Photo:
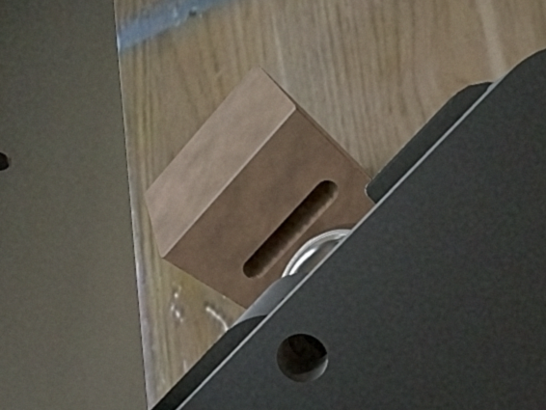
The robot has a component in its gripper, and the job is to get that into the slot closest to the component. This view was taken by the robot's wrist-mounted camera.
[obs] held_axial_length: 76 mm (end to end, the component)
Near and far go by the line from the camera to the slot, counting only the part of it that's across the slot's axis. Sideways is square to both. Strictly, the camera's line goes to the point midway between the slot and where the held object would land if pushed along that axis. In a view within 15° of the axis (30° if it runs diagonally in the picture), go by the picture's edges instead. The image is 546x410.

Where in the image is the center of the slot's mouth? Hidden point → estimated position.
x=290, y=231
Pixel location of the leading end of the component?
x=306, y=248
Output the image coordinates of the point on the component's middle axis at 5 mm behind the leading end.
x=312, y=257
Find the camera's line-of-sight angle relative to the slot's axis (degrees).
32
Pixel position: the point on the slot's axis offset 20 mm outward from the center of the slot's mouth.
x=308, y=261
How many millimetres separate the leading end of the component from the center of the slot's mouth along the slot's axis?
19.3 mm
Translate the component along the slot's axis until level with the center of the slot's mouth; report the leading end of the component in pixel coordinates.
x=288, y=219
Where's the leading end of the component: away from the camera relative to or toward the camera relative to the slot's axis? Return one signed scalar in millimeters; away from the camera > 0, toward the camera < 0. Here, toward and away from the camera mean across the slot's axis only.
-4.2
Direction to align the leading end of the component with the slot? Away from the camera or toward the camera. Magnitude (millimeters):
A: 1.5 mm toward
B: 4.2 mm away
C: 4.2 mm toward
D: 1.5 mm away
B
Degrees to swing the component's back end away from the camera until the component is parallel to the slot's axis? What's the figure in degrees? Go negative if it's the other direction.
-8
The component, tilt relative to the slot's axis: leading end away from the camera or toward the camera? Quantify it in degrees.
8° toward
